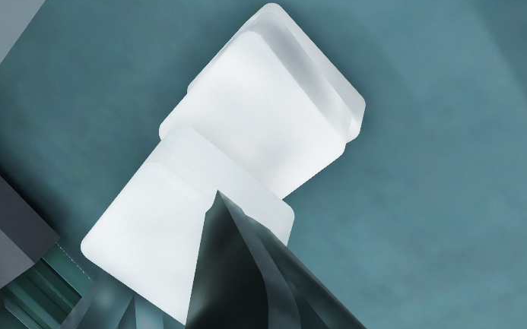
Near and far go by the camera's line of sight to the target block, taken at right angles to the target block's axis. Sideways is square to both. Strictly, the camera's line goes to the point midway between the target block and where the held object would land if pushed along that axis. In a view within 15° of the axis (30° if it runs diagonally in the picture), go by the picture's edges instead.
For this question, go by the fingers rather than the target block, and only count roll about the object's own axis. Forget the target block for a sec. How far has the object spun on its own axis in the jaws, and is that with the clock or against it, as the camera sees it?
11 degrees against the clock

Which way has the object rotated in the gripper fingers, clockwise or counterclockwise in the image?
Counterclockwise

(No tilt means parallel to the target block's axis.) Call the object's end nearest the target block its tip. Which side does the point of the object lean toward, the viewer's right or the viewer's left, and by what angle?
The viewer's left, 2°

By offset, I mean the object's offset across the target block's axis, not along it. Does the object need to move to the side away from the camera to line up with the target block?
No

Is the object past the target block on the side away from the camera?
Yes

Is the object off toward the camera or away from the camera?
away from the camera

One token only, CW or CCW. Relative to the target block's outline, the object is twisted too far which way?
CCW

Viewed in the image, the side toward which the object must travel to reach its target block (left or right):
Right

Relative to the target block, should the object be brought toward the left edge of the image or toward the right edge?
It should be brought toward the right edge.
